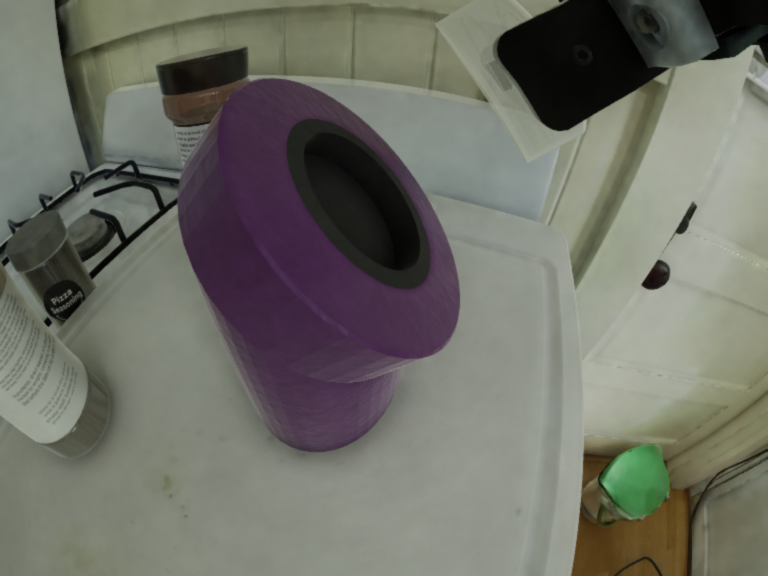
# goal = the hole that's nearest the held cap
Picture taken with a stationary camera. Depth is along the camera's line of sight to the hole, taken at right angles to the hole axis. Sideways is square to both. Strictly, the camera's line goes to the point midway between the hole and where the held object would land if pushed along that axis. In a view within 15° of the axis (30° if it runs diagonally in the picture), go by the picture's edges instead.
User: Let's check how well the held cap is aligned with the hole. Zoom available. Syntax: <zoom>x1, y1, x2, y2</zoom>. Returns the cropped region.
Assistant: <zoom>140, 0, 540, 400</zoom>
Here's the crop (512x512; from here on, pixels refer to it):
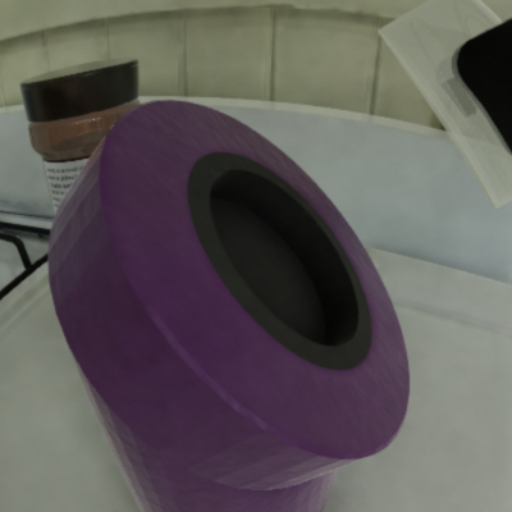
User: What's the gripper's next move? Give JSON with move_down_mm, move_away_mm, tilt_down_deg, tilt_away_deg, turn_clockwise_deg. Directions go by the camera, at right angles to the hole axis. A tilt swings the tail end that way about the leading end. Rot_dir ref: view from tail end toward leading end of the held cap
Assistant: {"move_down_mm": 5.1, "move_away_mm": -4.8, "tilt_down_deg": -3, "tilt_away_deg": -1, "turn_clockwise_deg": 0}
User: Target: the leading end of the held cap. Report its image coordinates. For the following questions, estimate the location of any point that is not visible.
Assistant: (440, 118)
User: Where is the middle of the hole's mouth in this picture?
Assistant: (292, 251)
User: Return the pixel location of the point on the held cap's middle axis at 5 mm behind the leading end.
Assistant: (460, 106)
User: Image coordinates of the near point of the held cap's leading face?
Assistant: (440, 113)
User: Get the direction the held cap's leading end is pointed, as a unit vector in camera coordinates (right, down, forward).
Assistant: [-0.78, 0.39, 0.49]
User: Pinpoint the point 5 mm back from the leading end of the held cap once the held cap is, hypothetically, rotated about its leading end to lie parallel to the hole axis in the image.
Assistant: (459, 105)
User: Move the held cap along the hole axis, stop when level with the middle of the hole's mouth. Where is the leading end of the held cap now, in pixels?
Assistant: (285, 228)
